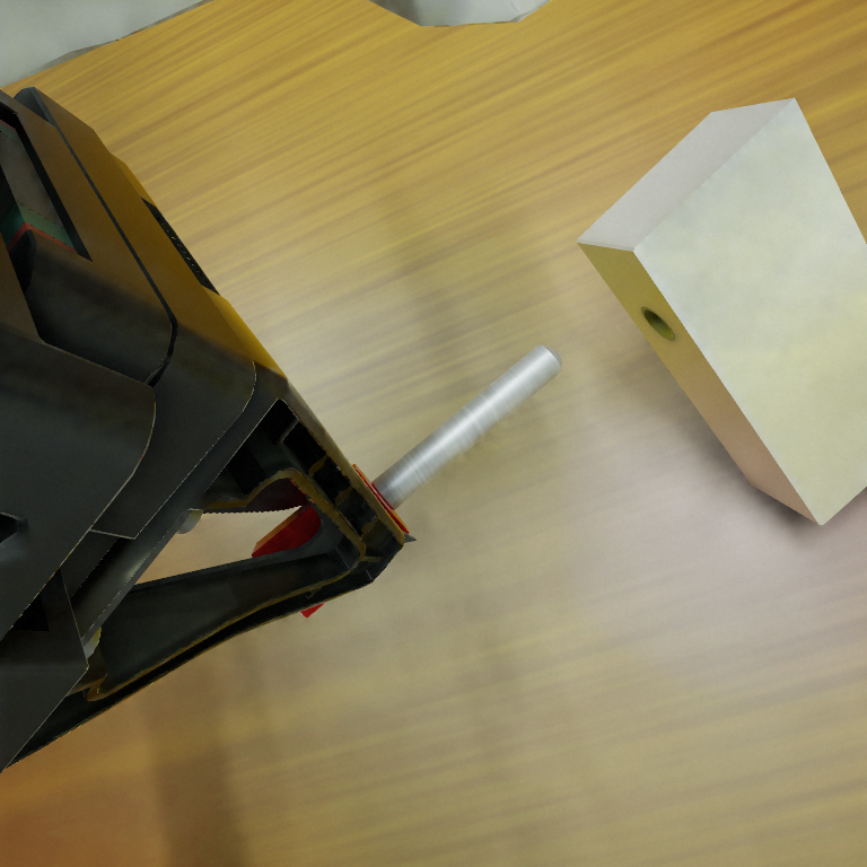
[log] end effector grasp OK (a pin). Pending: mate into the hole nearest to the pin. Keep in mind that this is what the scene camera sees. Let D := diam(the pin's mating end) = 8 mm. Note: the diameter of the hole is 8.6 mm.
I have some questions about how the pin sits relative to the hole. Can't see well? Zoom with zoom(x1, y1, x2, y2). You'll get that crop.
zoom(390, 140, 700, 450)
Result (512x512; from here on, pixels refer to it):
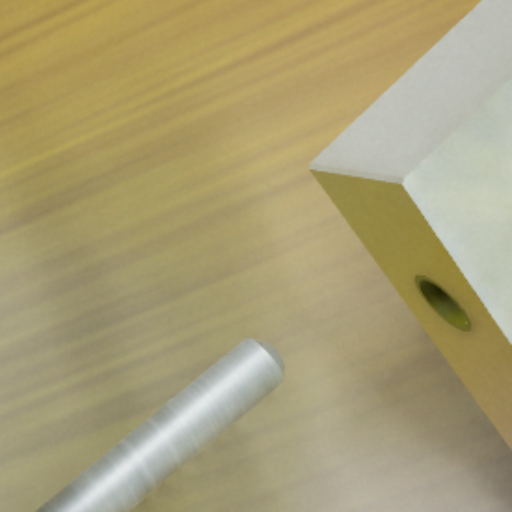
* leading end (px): (272, 354)
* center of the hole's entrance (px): (442, 303)
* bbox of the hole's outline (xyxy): [419, 279, 466, 326]
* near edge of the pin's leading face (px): (278, 347)
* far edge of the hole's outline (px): (435, 308)
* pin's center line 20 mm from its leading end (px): (160, 446)
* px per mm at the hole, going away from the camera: 2.2
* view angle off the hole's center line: 73°
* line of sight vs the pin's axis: 73°
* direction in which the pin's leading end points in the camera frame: [0.77, -0.63, 0.08]
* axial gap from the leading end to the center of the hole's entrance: 21.9 mm
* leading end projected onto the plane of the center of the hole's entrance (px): (391, 242)
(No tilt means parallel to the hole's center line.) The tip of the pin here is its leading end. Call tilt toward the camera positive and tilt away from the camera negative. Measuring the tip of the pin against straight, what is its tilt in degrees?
-8°
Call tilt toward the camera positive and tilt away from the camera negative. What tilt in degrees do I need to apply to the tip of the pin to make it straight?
+8°
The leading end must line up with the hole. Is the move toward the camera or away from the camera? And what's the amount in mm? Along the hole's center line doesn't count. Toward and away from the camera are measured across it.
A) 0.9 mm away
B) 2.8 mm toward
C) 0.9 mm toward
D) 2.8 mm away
D
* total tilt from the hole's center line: 9°
